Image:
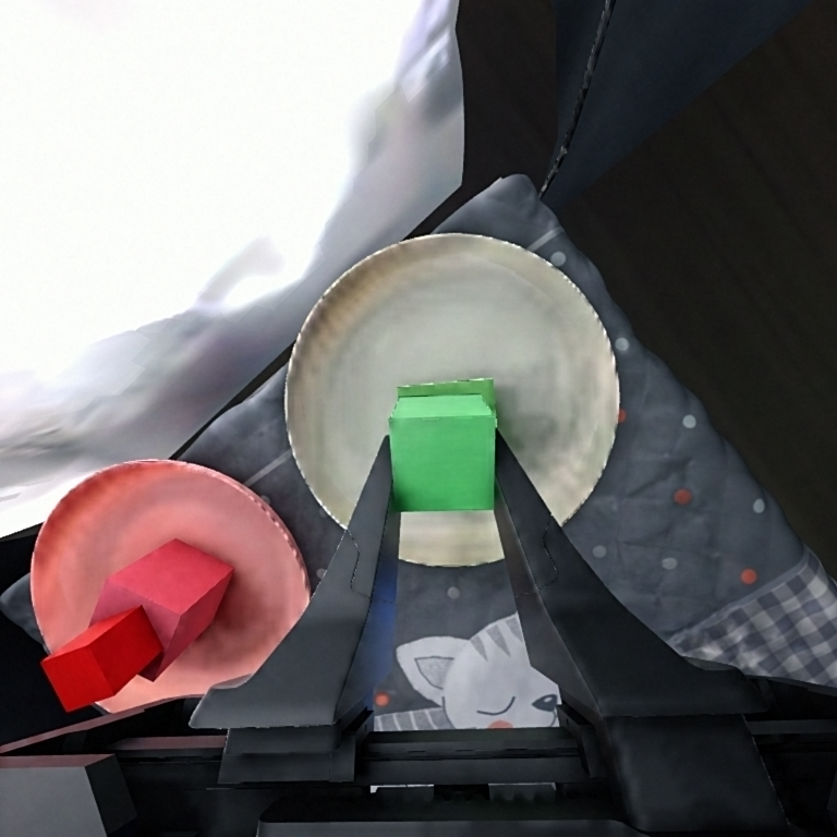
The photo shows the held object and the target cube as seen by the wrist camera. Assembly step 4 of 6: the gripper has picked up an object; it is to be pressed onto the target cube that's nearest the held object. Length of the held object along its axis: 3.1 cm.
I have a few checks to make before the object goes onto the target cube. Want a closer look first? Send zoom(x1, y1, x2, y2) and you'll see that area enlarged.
zoom(320, 320, 540, 540)
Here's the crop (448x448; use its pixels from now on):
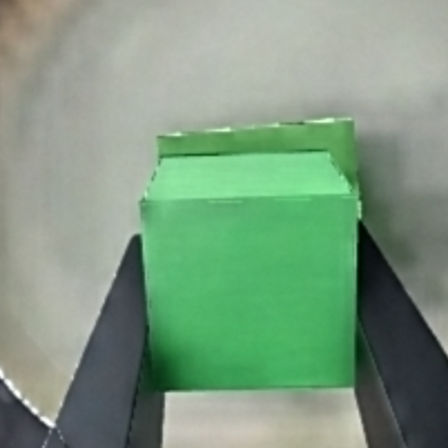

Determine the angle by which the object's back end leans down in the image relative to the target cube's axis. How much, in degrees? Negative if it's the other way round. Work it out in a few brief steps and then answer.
Leading end at [245, 230]
30 mm back along its center line: [251, 294]
If it were straight, that would be at [245, 261]
The difference has a component of 33.6 px down in the image
At about 6.67 px/mm, that's 33.6 / 6.67 = 5.0 mm
Its back end leans asin(5.0 / 30) = 10° that way, so its leading end points up in the image
Answer: 10

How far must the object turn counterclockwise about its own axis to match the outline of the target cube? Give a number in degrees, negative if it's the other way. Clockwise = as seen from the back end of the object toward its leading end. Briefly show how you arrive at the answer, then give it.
Across its leading end, its midline runs from [164, 233] to [327, 227]
Matched to the target cube, that would run from [164, 237] to [326, 223]
So it's rolled about 3° clockwise
Answer: 3

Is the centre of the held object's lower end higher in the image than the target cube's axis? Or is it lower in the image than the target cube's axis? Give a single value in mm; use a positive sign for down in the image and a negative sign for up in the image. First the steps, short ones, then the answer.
Leading end at [245, 230], target cube at [262, 225]
Gap along the axis ≈ 40.7 mm
Pushed straight on, it lands at [245, 205]
Its miss has a component of 20.2 px up in the image
Scale that way ≈ 3.94 px/mm
Offset = 20.2 / 3.94 = 5.1 mm
Answer: -5.1

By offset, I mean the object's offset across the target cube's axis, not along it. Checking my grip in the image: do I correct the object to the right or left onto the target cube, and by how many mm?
Right, 4.3 mm

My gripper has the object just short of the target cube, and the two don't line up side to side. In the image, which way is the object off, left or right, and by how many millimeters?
Left, 4.3 mm

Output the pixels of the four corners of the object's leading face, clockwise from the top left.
[159, 154], [327, 148], [326, 302], [169, 306]

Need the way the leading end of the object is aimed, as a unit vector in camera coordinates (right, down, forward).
[0.03, -0.27, 0.96]
